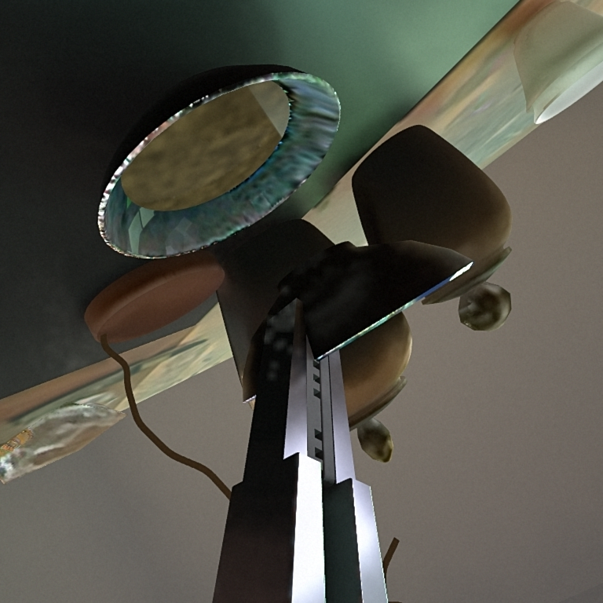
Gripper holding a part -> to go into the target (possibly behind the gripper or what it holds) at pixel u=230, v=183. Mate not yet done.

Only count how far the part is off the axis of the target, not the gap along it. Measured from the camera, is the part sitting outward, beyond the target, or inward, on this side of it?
Outward

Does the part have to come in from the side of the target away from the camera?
Yes

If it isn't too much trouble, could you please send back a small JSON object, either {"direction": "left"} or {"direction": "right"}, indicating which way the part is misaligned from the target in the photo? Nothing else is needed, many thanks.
{"direction": "right"}
